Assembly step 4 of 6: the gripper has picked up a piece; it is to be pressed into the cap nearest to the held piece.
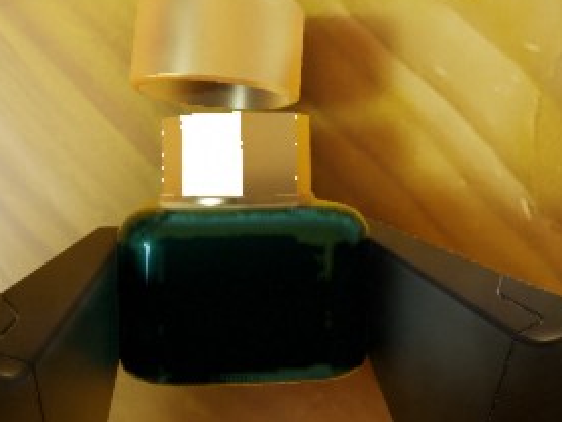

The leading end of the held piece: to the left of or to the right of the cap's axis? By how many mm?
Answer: 4.2 mm right

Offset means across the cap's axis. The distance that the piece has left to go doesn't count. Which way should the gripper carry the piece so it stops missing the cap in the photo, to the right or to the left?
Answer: It should carry it to the left.

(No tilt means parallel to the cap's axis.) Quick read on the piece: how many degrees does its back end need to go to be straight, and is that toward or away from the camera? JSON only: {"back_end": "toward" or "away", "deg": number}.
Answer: {"back_end": "toward", "deg": 3}

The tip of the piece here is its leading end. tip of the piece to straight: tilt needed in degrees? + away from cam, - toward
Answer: +3°

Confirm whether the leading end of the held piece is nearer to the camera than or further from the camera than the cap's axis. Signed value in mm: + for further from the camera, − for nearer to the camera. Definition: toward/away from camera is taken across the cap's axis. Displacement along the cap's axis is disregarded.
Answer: -3.5

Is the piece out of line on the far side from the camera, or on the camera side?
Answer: On the camera side, 3.5 mm.

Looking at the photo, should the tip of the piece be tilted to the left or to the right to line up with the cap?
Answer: To the right.

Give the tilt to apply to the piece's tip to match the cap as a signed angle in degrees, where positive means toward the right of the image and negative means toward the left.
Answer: +6°

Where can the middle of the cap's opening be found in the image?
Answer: (213, 95)

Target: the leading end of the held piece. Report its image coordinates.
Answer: (235, 115)

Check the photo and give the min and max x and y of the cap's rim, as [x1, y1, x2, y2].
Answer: [139, 79, 288, 108]

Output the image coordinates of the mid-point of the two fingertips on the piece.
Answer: (223, 253)

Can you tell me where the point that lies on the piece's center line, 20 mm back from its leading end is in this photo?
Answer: (237, 231)

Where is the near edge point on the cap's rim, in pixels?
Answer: (213, 81)

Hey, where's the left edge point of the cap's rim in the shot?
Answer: (138, 89)

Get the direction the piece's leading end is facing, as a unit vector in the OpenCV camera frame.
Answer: [-0.01, -1.00, 0.06]

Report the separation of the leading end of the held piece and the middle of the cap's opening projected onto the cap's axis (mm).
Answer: 3.7

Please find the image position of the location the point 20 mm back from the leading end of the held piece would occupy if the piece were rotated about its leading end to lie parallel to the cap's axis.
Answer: (225, 231)

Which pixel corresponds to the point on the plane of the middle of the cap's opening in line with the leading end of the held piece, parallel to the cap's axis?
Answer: (237, 94)
